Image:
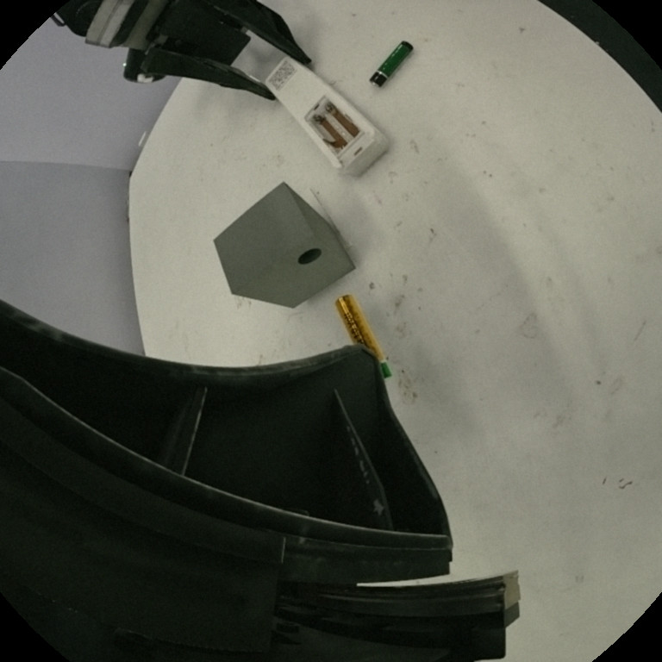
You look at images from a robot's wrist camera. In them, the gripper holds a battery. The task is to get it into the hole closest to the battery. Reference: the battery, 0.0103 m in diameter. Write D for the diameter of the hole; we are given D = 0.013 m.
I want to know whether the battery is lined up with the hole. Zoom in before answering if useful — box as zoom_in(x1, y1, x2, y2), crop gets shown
zoom_in(240, 180, 420, 360)
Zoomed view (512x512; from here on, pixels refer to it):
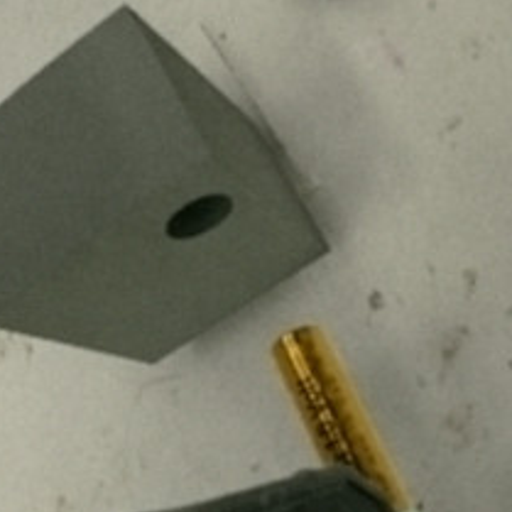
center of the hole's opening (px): [199, 217]
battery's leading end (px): [296, 341]
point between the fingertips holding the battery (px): [298, 469]
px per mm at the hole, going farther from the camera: 2.6
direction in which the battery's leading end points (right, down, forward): [-0.37, -0.85, 0.38]
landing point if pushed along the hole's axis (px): [227, 212]

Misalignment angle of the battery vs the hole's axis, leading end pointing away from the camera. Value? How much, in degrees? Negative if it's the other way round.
9.5

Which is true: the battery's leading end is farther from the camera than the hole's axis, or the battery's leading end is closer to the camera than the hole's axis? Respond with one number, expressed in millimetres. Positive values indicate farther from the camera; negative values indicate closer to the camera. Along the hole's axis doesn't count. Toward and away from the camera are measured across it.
3

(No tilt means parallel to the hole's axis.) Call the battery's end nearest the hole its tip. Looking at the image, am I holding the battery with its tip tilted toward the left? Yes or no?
No

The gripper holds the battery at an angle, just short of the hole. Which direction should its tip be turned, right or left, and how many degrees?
Left, 1.6 degrees
